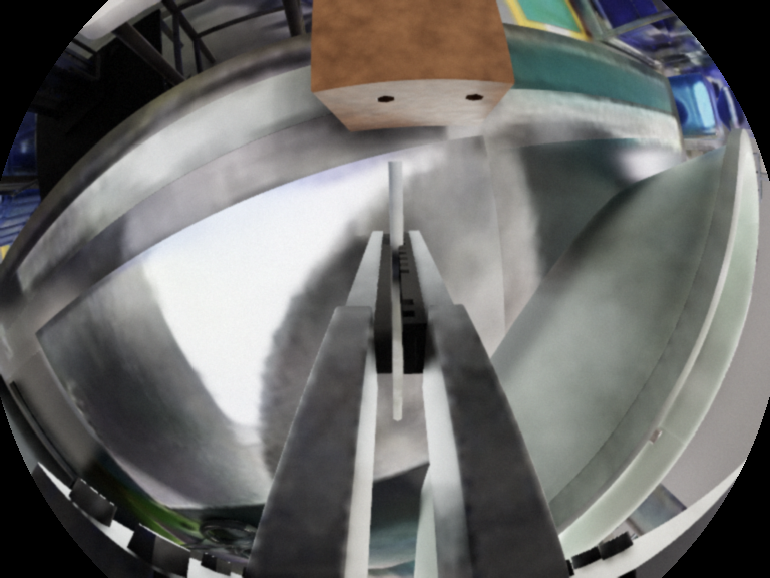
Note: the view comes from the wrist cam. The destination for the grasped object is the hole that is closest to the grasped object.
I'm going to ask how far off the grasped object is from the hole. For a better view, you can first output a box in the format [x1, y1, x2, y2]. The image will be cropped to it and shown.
[250, 30, 490, 270]
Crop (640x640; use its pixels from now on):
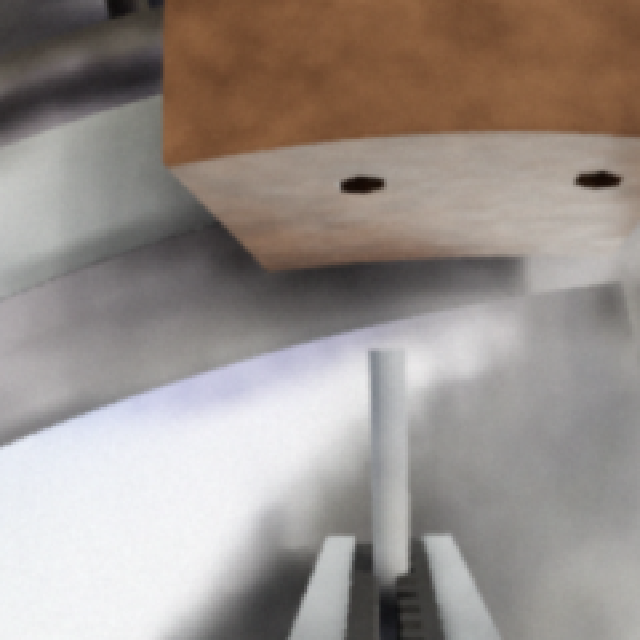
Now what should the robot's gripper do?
Tilt the grasped object's back end 10 deg closer to the camera, pivoting on its leading end. Move the grasped object 1.6 mm left and 1.9 mm closer to the camera. Then slide it straight in.
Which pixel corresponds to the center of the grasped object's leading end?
[387, 349]
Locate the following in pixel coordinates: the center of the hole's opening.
[361, 185]
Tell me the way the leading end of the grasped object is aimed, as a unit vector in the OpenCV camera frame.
[-0.03, -0.89, -0.45]
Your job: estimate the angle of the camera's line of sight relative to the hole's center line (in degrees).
67
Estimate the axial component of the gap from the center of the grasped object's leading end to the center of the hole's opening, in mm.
18.2
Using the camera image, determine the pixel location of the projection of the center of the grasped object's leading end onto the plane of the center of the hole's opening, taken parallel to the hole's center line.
[377, 190]
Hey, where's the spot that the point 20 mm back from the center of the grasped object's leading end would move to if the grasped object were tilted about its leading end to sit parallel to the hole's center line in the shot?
[397, 536]
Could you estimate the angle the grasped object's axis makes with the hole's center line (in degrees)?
10
